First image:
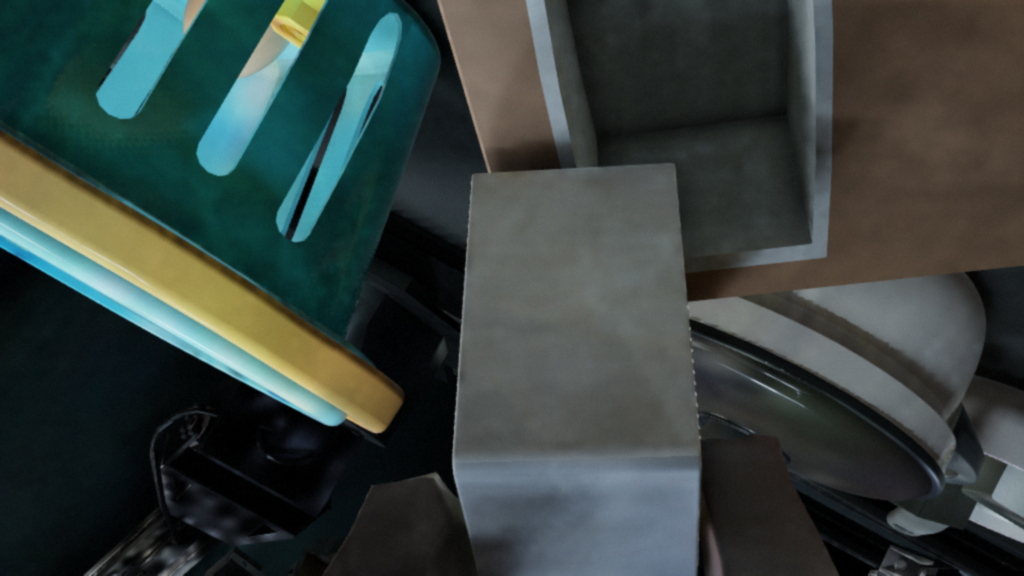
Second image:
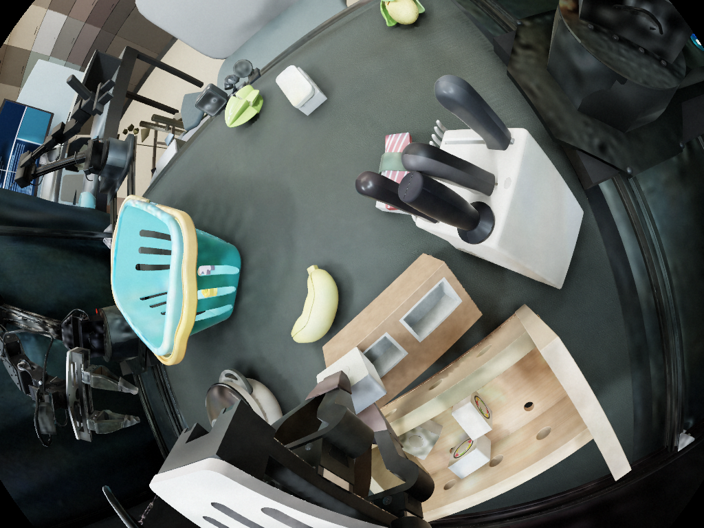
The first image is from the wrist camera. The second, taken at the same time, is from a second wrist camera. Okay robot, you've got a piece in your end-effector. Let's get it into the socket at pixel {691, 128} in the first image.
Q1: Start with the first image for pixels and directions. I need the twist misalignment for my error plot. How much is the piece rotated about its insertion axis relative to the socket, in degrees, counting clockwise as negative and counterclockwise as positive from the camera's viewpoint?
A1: -5.5°
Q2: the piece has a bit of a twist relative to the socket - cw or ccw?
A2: cw
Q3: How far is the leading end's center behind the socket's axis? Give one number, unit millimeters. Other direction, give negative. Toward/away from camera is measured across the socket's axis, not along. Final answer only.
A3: +19.7
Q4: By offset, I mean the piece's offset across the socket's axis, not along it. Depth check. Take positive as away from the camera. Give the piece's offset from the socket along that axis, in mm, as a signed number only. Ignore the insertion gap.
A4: +19.7
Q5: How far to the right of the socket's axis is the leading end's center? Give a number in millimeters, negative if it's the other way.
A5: -13.0
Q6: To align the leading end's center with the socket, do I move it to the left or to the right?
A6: Right
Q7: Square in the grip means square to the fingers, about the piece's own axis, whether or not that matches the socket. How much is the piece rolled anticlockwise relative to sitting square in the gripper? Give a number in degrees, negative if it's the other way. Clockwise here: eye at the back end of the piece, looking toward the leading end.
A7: +0.5
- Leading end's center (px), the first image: (582, 277)
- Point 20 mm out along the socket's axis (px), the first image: (708, 272)
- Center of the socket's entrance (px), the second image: (375, 363)
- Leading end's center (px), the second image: (345, 370)
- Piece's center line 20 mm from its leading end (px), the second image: (349, 385)
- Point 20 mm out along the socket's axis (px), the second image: (382, 377)
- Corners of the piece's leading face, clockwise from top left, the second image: (316, 375), (356, 346), (373, 364), (334, 392)
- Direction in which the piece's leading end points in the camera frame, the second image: [-0.18, -0.19, 0.96]
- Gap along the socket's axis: 2.7 mm
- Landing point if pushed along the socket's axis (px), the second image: (344, 368)
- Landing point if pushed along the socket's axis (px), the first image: (581, 260)
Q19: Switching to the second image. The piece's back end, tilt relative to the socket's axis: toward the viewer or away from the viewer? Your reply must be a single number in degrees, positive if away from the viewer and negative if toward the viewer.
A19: -0.4
